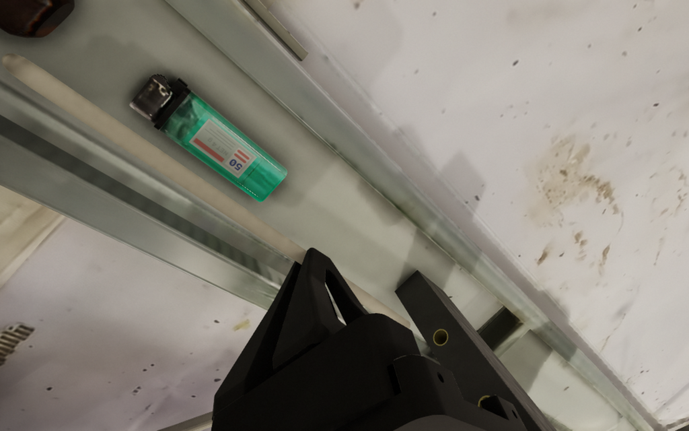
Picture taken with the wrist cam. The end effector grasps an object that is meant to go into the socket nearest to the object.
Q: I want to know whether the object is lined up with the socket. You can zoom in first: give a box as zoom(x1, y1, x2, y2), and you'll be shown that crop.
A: zoom(360, 300, 470, 410)
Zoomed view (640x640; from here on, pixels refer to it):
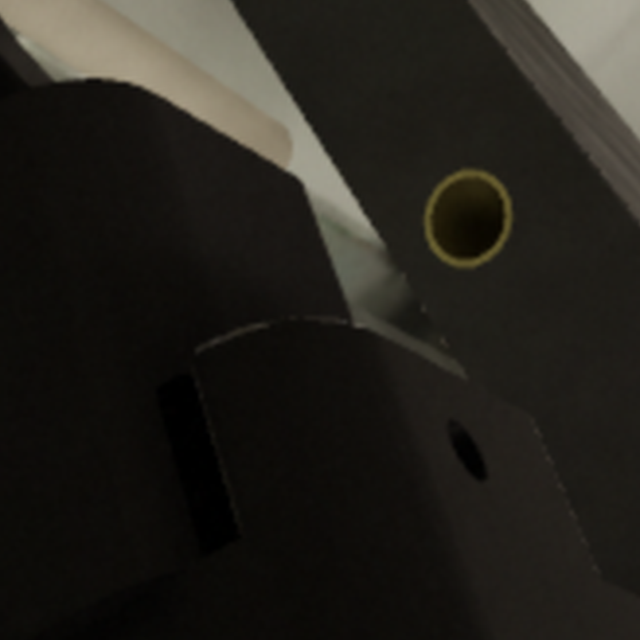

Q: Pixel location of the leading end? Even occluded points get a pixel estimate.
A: (268, 155)

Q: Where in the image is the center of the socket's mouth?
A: (467, 217)

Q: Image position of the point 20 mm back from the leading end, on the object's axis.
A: (157, 80)

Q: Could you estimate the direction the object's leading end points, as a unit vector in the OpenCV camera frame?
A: [0.67, 0.55, 0.50]

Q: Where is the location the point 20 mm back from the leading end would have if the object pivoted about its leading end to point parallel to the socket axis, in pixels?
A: (159, 85)

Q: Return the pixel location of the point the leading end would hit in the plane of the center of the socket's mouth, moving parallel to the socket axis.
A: (420, 251)

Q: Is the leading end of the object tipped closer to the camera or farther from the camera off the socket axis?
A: closer

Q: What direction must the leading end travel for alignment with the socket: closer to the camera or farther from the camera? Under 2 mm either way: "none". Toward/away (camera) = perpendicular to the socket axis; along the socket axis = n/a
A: closer

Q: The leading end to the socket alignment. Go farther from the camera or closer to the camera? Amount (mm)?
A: 3.3 mm closer

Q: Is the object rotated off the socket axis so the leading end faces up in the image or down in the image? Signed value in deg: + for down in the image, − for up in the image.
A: +1
